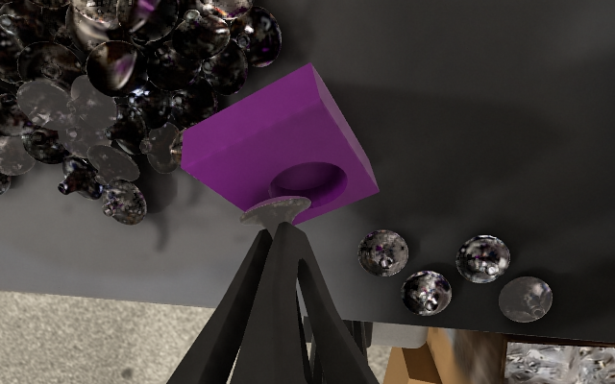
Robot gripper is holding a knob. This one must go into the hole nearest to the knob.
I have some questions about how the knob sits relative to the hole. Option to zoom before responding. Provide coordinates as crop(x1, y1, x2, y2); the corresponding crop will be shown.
crop(160, 50, 430, 320)
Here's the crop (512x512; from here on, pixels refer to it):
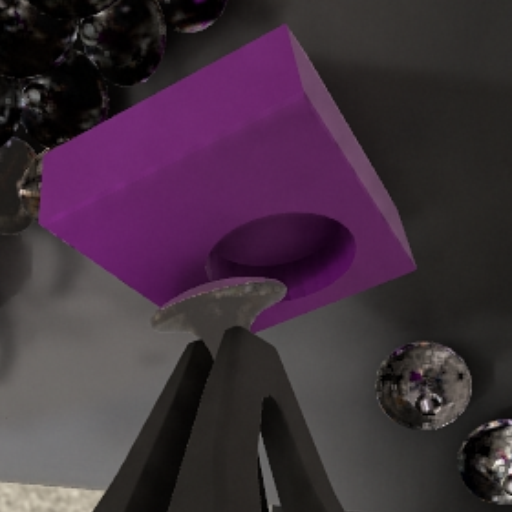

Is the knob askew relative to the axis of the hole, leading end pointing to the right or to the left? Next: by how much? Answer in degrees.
6.4° left

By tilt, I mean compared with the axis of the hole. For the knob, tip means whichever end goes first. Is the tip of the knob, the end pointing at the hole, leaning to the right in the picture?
No

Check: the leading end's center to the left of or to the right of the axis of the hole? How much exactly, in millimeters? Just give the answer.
15.6 mm left

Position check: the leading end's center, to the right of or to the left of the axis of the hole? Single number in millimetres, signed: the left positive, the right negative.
15.6

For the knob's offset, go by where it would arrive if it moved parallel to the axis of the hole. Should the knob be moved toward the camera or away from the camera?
away from the camera

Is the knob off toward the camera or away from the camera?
toward the camera

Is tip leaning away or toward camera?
toward

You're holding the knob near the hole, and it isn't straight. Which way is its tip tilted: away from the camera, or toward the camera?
toward
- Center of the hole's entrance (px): [281, 261]
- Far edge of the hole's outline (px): [284, 301]
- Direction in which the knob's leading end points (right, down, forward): [-0.27, -0.94, 0.22]
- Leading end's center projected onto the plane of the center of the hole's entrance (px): [211, 268]
